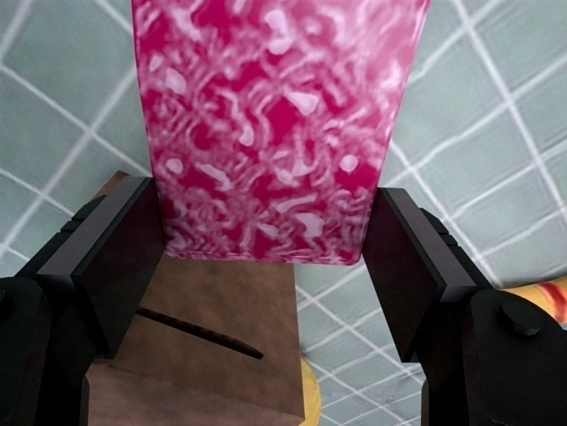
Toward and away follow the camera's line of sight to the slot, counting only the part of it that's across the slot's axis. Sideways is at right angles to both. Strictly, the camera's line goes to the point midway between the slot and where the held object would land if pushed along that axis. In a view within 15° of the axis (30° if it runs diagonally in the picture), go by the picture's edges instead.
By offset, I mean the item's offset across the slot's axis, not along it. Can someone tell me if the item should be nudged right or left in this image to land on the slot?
It should be nudged left.

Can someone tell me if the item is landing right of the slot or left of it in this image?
It's landing right of it.

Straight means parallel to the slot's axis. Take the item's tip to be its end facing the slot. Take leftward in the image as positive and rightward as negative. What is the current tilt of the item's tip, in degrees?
-26.0°

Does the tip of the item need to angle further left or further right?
Further left

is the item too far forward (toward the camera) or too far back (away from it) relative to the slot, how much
too far back, 2.8 mm

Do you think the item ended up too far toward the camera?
No

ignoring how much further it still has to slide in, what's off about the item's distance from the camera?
it's too far
